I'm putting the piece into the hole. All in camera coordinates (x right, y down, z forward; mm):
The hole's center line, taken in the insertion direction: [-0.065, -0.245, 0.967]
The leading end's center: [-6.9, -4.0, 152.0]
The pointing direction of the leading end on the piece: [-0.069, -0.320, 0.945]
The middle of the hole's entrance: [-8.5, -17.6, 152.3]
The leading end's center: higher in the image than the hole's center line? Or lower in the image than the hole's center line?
lower

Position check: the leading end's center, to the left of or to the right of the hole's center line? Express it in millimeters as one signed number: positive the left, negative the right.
-1.4

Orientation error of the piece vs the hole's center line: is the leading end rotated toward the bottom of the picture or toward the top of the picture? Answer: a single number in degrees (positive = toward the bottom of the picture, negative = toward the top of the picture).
-4
